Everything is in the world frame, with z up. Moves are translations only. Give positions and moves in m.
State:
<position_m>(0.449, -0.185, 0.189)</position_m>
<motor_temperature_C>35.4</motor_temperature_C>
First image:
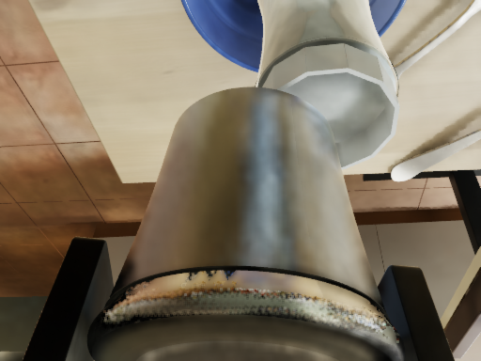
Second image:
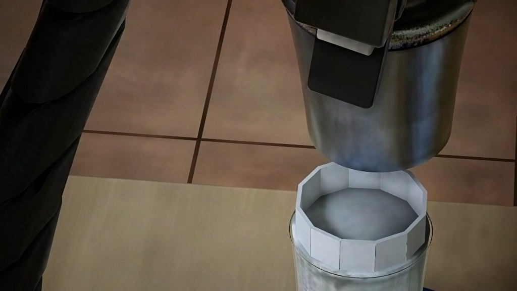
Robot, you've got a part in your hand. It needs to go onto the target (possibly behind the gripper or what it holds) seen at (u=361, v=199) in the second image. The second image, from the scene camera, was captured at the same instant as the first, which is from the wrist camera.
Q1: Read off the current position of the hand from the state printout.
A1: (0.449, -0.185, 0.189)

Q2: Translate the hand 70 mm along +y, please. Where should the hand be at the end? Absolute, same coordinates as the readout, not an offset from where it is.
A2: (0.449, -0.115, 0.189)
